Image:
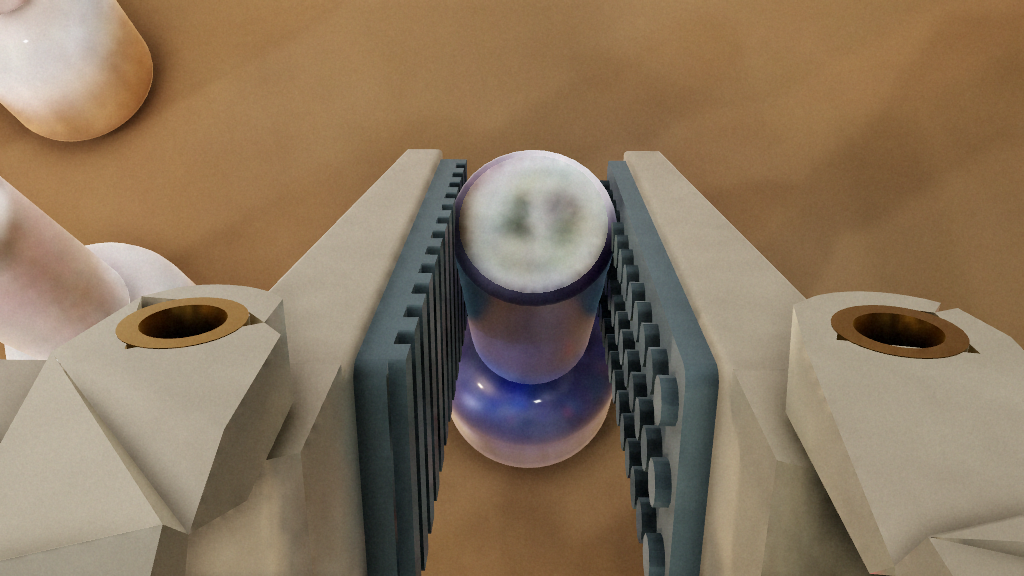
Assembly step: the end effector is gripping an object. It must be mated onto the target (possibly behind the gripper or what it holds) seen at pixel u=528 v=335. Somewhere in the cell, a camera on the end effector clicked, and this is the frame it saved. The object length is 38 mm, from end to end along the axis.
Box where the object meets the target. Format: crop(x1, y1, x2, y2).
crop(370, 140, 710, 480)
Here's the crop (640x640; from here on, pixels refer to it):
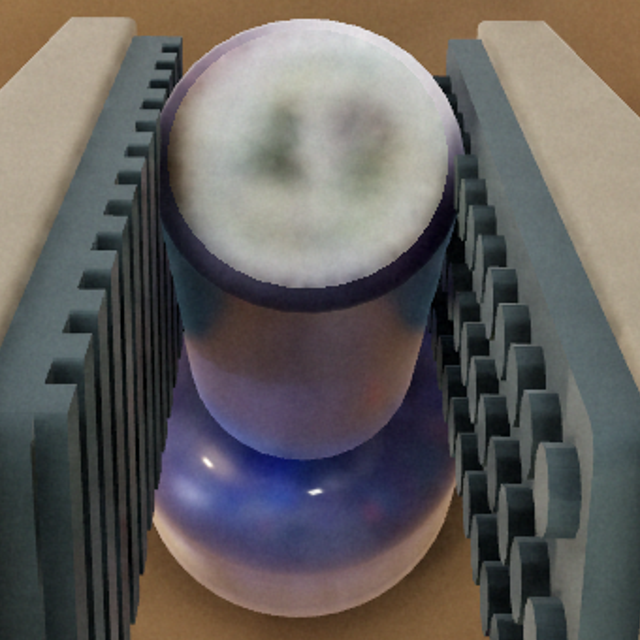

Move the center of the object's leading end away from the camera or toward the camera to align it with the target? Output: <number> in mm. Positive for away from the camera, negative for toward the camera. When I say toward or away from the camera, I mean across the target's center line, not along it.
0.5

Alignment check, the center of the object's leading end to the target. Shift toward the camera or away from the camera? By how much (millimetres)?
Away, 0.5 mm

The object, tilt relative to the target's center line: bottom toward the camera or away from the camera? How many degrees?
Away, 1°

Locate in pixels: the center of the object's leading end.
(302, 352)

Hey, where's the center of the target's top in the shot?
(297, 367)

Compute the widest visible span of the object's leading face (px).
223 px

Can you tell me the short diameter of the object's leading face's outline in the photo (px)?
213 px

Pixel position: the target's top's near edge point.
(297, 482)

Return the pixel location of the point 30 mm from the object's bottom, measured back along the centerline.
(306, 207)

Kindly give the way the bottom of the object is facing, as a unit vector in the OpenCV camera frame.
[0.01, 0.32, 0.95]

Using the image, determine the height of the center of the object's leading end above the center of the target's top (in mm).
5.4 mm

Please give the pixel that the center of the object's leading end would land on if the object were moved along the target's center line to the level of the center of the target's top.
(302, 373)

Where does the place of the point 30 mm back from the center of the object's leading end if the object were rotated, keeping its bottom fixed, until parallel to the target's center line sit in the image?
(303, 196)
